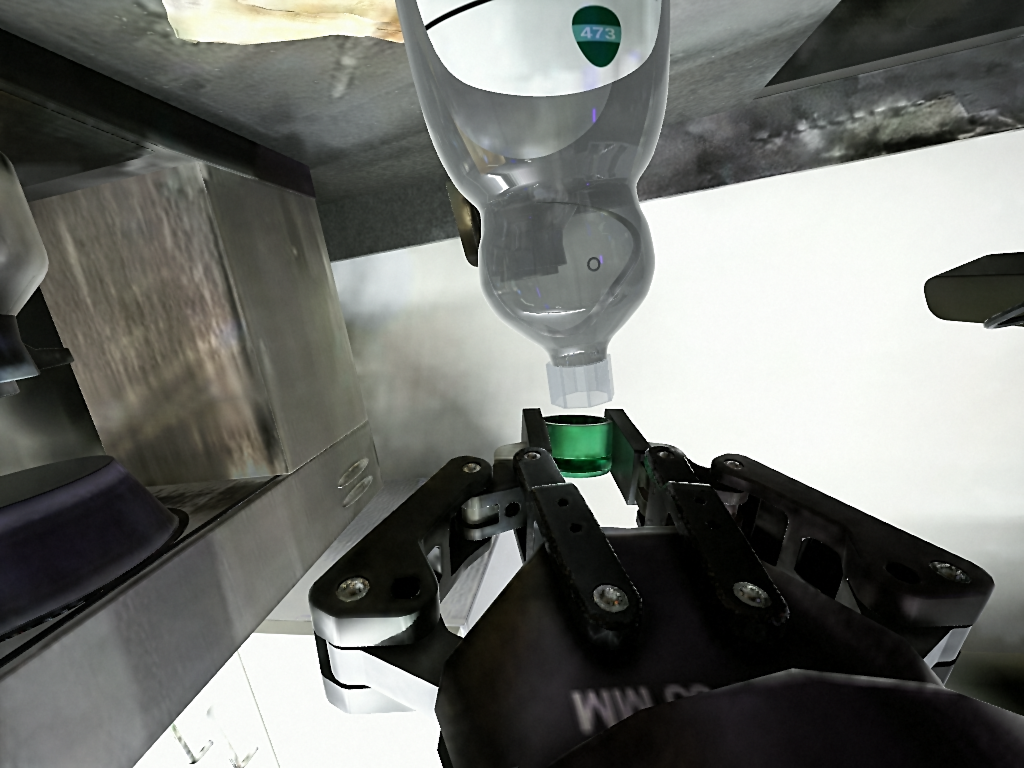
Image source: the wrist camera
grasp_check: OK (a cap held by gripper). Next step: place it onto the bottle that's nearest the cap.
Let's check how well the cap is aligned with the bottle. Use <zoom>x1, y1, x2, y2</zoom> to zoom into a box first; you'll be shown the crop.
<zoom>480, 360, 620, 500</zoom>
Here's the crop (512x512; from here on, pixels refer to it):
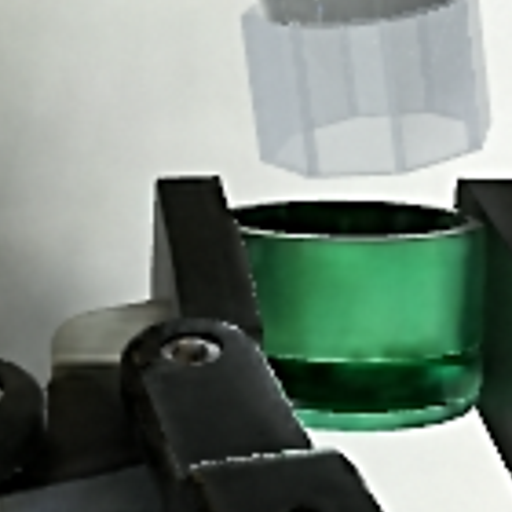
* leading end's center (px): (344, 216)
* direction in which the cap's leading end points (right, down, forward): [-0.01, -1.00, -0.05]
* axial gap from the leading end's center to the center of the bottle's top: 8 mm
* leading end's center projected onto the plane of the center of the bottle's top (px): (335, 146)

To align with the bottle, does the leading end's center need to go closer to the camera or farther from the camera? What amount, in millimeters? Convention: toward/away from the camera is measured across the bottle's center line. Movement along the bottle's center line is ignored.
0 mm

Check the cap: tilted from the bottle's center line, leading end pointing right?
yes

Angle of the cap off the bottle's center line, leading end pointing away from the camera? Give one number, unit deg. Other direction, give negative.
10.7

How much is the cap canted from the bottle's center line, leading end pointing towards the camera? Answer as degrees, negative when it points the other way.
-10.7
